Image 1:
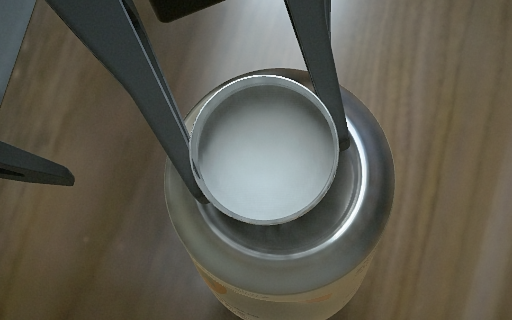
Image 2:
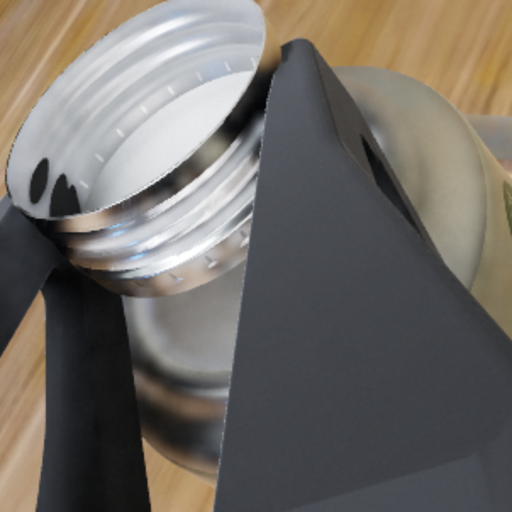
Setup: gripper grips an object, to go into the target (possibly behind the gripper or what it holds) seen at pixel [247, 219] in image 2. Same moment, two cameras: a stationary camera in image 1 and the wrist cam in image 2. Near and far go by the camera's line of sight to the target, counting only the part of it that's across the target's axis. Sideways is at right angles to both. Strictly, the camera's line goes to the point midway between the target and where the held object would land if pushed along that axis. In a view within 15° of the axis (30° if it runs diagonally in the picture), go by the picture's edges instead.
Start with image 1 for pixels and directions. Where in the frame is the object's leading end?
(266, 154)

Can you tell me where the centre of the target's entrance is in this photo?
(279, 173)

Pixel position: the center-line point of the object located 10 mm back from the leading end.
(265, 151)

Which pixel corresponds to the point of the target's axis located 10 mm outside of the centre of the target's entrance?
(278, 166)

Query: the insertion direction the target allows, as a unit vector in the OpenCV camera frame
[0.03, 0.21, 0.98]

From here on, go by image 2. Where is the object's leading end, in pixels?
(202, 182)

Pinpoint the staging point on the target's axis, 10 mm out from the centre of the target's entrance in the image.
(206, 183)

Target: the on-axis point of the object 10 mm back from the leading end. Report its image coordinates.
(161, 132)

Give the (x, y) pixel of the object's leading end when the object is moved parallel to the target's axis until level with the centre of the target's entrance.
(260, 233)

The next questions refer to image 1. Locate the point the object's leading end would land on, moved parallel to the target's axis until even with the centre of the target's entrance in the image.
(268, 164)

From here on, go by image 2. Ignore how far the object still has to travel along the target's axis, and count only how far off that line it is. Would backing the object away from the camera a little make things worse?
No

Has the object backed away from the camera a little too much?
No

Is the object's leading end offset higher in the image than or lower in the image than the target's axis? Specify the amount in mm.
lower, 0.2 mm

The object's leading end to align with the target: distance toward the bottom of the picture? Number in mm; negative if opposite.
-0.2

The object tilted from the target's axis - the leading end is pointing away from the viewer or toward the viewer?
toward

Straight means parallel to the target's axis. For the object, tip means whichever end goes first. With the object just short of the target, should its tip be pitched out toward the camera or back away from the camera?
Back away from the camera

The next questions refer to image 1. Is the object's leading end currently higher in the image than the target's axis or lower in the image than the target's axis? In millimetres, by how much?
higher, 2.6 mm
